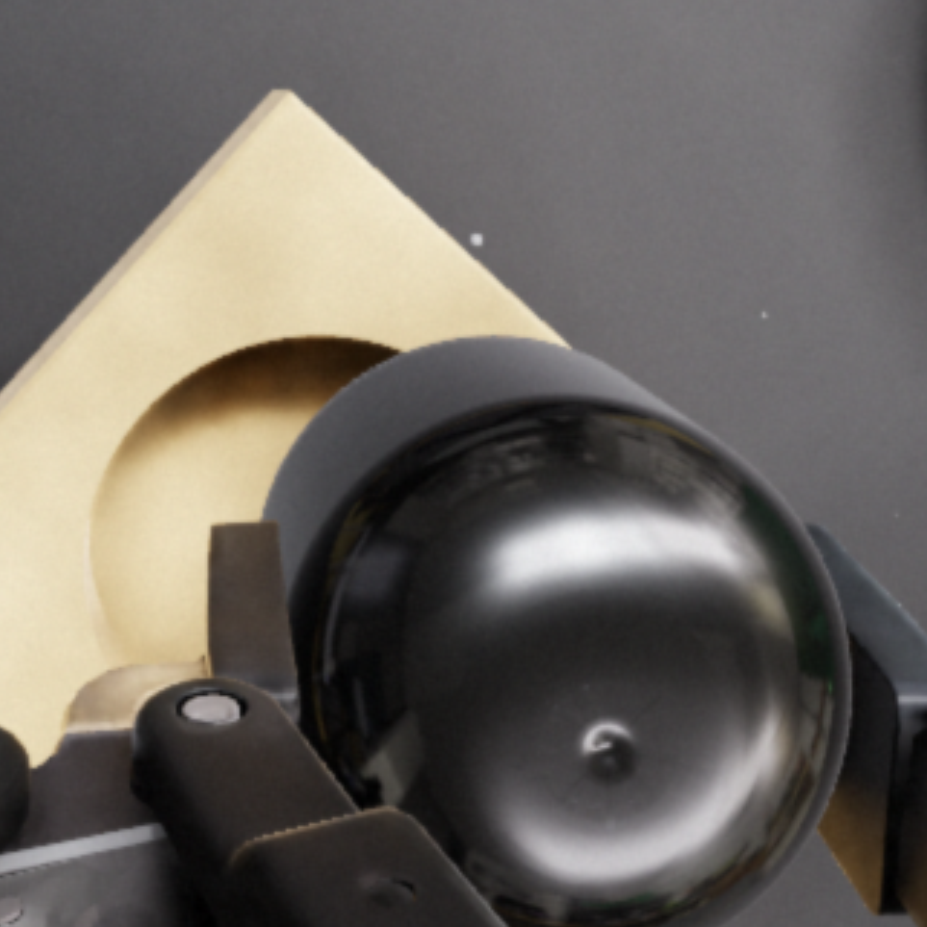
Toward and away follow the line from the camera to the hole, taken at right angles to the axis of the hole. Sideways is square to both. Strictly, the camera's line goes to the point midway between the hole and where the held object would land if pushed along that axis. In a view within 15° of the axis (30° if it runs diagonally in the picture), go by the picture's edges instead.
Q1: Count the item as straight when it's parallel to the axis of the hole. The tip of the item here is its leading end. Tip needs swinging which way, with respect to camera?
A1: Toward the camera.

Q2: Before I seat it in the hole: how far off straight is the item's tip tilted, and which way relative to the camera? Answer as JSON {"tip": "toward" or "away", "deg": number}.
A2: {"tip": "away", "deg": 2.2}

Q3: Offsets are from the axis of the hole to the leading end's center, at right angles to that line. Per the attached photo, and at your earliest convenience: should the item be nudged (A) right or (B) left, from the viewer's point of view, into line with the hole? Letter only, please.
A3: B

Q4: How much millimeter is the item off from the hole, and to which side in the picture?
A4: 17.9 mm to the right

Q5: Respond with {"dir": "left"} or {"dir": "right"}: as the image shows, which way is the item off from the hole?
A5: {"dir": "right"}
